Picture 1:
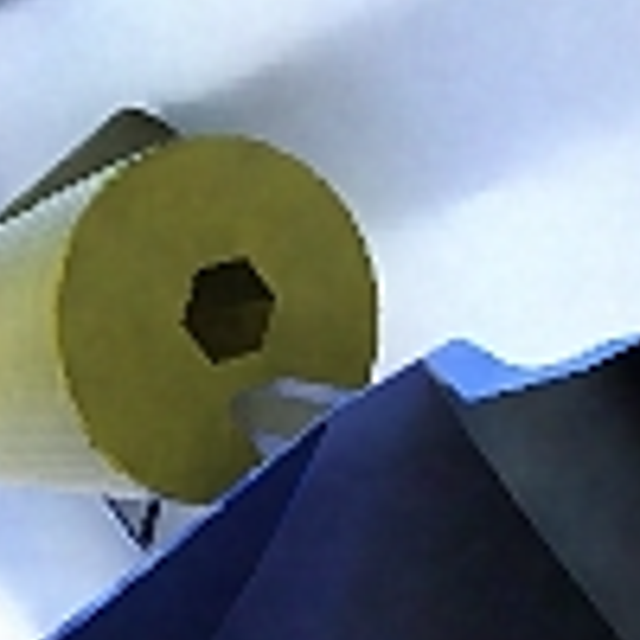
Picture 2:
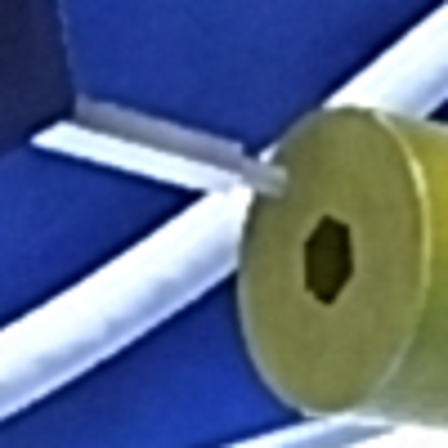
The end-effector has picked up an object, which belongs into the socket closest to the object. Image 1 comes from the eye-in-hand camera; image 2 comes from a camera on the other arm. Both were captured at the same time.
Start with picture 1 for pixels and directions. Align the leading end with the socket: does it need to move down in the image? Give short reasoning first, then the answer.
Leading end at [243, 409], socket at [229, 309]
Gap along the axis ≈ 2.8 mm
Pushed straight in, it lands at [228, 410]
Its miss has a component of 99.8 px down in the image
Scale that way ≈ 13.13 px/mm
Offset = 99.8 / 13.13 = 7.6 mm
Answer: No
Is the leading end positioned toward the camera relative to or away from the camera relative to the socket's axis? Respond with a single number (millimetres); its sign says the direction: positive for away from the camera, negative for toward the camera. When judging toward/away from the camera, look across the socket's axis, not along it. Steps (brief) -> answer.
Picture 1: leading end at [243, 409], socket at [229, 309]
Picture 2: leading end at [281, 182], socket at [327, 259]
Let g be the gap along the axis, d the offset away from picture 1's camera, and s the offset downward in picture 1
s ≈ 7.6 mm
In picture 1 it looks -0.1 mm out along the axis: 0.42 g + 0.9 d - 0.08 s = -0.1
In picture 2 it looks 4.8 mm out along the axis: 0.83 g + 0.41 d + 0.37 s = 4.8
Solving: g = 2.8 mm, d = -0.7 mm
Answer: -0.7
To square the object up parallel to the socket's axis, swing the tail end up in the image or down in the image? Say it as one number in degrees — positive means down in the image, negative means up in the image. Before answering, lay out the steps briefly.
Leading end at [243, 409]
10 mm back along its center line: [308, 425]
If it were straight, that would be at [303, 407]
The difference has a component of 18.6 px down in the image
At about 15.13 px/mm, that's 18.6 / 15.13 = 1.2 mm
Its tail end leans asin(1.2 / 10) = 7° that way, so its leading end points up in the image
Answer: -7
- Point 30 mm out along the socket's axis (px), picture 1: [432, 269]
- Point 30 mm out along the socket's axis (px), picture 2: [13, 200]
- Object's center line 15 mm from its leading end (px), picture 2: [122, 136]
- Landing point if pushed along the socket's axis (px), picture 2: [308, 188]
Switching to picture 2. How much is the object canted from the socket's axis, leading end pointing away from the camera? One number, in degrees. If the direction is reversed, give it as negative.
-6
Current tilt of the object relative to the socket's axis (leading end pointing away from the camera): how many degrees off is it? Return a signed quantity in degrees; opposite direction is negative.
-6
